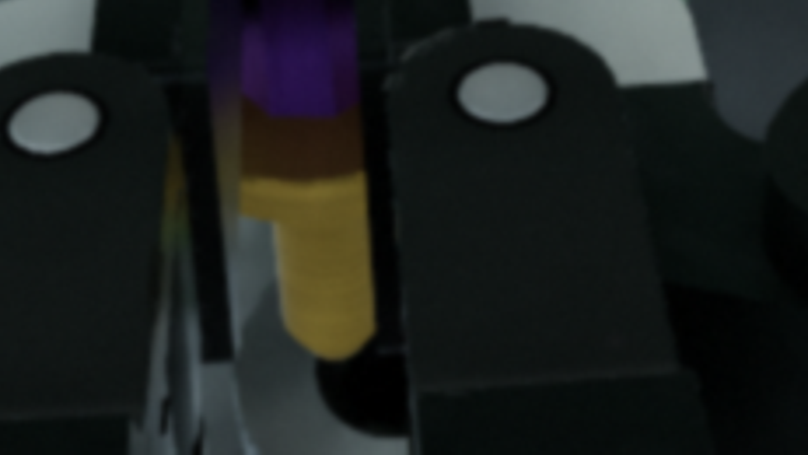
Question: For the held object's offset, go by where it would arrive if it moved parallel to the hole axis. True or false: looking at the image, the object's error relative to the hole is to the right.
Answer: False

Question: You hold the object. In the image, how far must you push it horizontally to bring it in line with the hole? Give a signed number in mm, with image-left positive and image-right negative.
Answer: -4.2 mm

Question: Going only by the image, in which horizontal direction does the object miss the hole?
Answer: Leftward

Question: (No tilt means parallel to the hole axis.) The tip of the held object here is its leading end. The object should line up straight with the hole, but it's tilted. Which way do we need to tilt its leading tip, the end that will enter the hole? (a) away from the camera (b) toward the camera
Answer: a

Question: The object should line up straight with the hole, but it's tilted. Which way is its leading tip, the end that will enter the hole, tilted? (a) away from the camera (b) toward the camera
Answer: b

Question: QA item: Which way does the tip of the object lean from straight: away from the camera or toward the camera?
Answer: The tip leans 10° toward the camera.

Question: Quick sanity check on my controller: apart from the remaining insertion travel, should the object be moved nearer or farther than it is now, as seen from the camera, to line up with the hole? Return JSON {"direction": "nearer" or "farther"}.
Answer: {"direction": "farther"}
